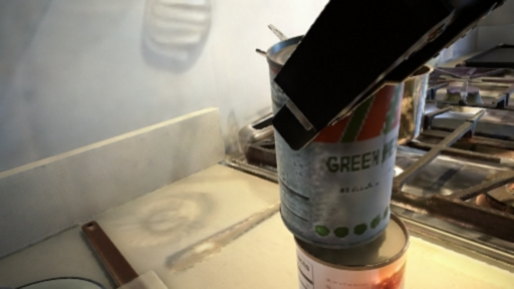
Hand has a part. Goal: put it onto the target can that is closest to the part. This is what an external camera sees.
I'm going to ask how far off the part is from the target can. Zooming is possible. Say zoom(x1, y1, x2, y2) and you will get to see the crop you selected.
zoom(230, 49, 470, 289)
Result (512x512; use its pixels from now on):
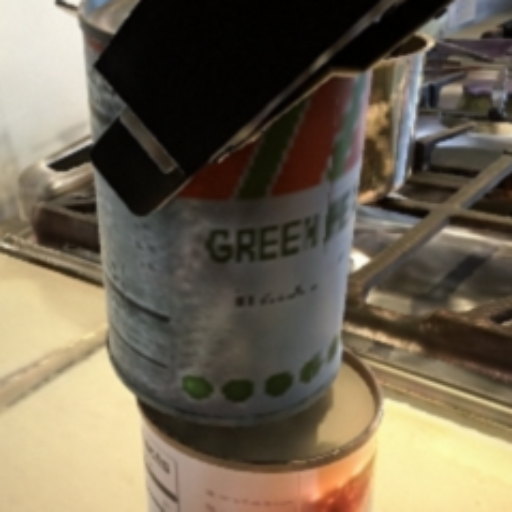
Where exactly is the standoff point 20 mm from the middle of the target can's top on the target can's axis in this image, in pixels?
(253, 327)
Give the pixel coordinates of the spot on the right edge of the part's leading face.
(340, 345)
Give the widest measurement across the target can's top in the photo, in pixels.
249 px
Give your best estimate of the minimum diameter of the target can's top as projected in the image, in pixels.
142 px
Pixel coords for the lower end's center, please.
(220, 339)
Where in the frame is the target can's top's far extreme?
(250, 321)
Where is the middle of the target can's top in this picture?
(254, 382)
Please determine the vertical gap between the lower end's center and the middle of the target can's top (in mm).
8 mm
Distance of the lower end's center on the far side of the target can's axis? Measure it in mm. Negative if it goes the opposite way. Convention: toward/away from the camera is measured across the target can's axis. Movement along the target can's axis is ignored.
12
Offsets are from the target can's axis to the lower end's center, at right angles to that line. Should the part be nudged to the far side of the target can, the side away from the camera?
No
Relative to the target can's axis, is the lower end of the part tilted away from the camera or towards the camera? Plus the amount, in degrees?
Away, 10°
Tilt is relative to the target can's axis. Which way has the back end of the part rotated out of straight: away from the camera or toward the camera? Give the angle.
Toward the camera, 10°
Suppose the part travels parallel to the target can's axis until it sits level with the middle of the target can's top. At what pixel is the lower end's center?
(220, 360)
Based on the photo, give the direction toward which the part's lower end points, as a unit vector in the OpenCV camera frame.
[0.10, 0.86, 0.50]
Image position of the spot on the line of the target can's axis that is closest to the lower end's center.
(253, 360)
